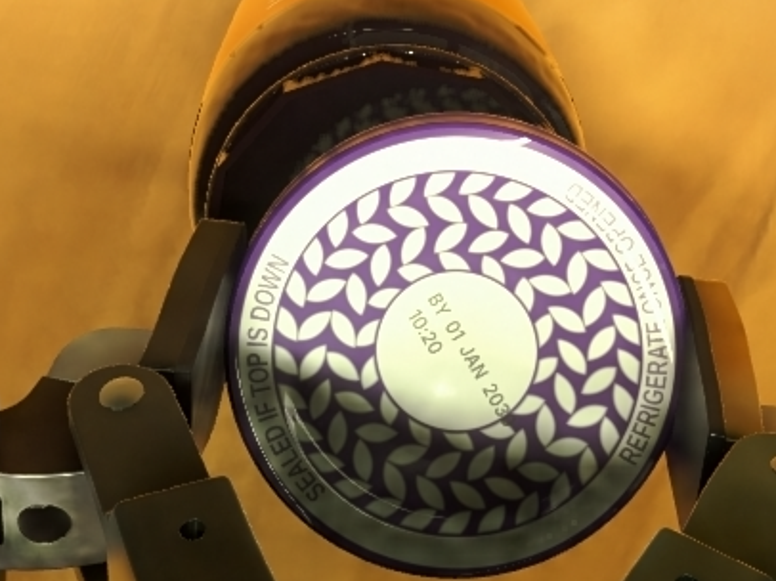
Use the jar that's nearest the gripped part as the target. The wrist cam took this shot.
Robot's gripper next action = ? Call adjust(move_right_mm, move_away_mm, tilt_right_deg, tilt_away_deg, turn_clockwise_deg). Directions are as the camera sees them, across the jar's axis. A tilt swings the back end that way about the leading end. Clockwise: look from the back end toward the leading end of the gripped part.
adjust(-7.5, -9.2, 3, 13, 0)

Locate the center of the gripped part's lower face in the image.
x=456, y=337

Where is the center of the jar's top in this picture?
x=395, y=246

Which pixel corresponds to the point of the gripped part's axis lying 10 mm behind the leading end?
x=456, y=354

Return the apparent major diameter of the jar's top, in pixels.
381

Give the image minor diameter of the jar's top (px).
349

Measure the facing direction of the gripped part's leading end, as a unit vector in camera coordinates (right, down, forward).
[-0.01, -0.07, 1.00]

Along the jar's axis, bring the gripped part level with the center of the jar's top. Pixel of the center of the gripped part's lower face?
x=448, y=293
